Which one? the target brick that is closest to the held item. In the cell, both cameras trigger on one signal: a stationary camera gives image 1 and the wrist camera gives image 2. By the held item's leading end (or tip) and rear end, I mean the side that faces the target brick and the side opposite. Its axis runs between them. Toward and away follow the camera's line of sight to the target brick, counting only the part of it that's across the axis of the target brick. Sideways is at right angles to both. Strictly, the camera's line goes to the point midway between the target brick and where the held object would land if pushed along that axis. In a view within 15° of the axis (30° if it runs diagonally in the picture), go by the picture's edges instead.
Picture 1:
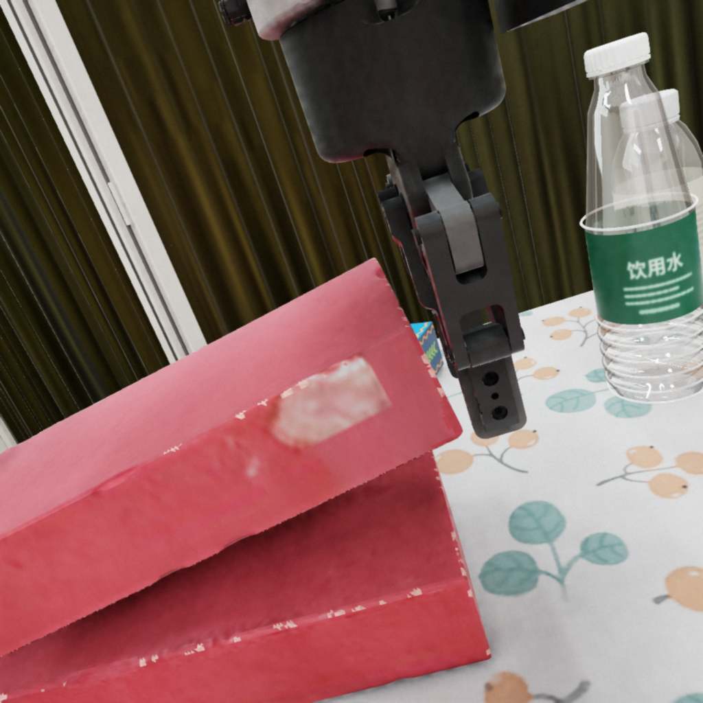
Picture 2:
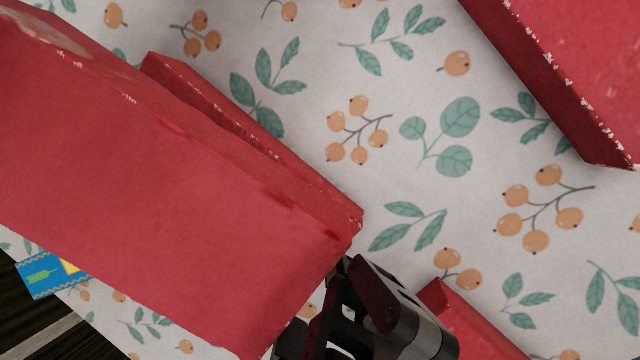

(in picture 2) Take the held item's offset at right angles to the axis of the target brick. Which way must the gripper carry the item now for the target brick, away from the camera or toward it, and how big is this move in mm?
Toward the camera, 4.5 mm.

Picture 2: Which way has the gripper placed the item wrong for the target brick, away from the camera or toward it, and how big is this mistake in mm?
Away from the camera, 4.5 mm.

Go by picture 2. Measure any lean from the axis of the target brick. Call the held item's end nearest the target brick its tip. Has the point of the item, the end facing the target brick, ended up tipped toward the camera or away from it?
Away from it

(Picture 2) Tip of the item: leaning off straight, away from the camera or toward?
Away

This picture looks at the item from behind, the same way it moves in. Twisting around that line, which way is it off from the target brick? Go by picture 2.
Counterclockwise.

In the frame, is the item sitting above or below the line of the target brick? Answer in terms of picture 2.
Above

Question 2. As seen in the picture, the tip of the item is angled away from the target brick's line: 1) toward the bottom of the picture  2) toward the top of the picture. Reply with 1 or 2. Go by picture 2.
2

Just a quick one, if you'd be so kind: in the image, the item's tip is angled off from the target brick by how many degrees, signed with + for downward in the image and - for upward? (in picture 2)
-7°
